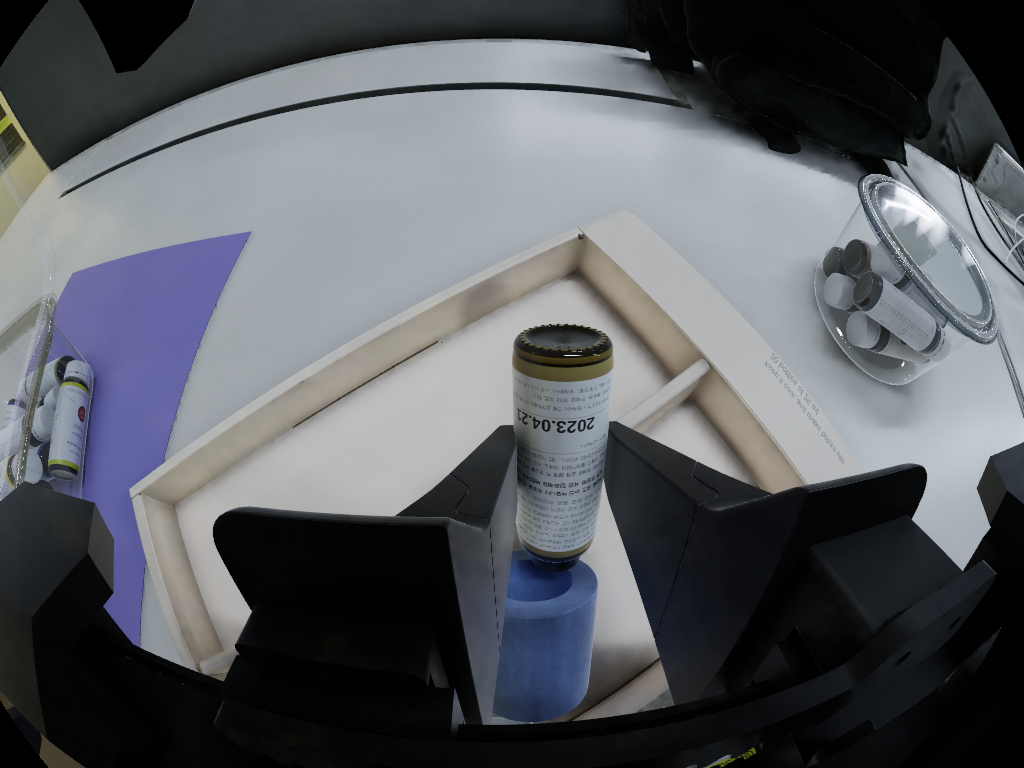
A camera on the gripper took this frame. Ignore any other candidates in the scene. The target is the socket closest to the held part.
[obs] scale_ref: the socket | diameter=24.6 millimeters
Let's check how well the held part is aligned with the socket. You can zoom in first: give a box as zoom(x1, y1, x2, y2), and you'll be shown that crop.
zoom(280, 348, 700, 768)
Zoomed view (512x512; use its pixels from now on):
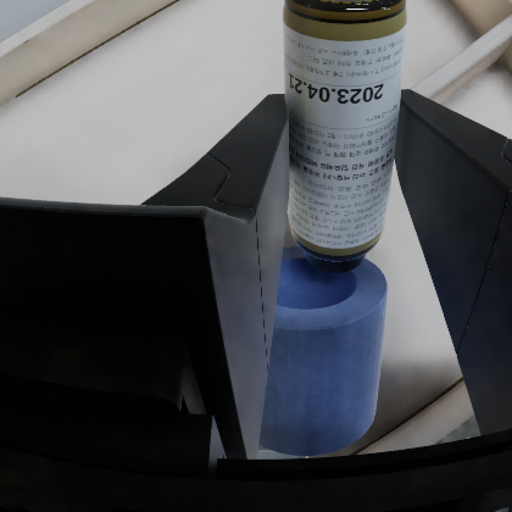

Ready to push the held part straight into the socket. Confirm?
No. Tilt the held part's tail end 20.1° away from the viewer, pivoting on its leading end. Shift the held part 7.1 mm to the left and 10.8 mm toward the viewer. Then guide it straight in.
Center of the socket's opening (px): [306, 281]
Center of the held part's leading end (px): [335, 249]
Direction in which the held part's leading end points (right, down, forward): [0.03, 0.91, 0.41]
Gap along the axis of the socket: 3.3 mm
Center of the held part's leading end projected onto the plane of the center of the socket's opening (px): [335, 260]
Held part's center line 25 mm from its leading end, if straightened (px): [337, 158]
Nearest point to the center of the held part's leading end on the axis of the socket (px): [306, 269]
